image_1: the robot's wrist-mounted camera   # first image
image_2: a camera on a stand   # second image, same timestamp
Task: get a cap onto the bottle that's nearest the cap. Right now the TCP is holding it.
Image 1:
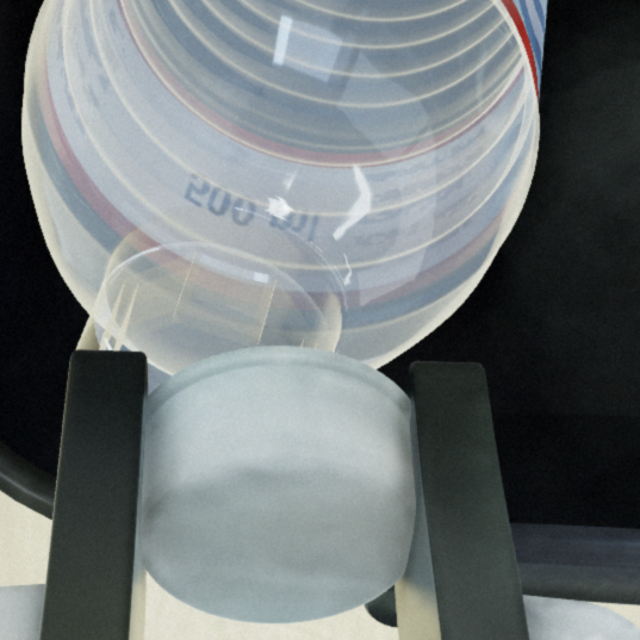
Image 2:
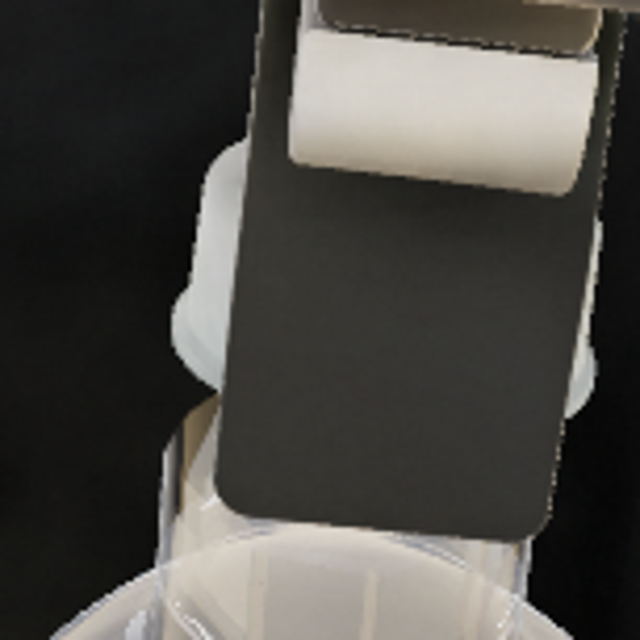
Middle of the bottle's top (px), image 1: (194, 396)
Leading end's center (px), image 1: (276, 448)
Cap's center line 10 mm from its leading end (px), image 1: (278, 528)
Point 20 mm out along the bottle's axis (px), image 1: (146, 548)
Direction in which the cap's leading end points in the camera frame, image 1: [-0.04, -0.73, 0.68]
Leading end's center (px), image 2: (382, 354)
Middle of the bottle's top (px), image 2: (351, 472)
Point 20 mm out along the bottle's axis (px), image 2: (374, 222)
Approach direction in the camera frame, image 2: [-0.07, 0.81, 0.58]
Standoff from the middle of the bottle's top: 3.5 mm
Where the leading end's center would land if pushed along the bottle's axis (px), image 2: (378, 395)
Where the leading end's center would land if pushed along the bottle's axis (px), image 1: (282, 423)
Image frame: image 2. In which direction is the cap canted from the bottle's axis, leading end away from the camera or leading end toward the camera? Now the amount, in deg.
12° toward
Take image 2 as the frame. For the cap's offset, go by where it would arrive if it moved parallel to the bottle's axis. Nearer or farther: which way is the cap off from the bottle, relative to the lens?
Farther
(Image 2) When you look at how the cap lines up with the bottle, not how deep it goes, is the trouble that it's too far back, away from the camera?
Yes
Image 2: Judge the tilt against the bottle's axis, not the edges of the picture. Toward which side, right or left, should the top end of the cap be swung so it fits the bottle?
left
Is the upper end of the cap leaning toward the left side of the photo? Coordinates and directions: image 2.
No
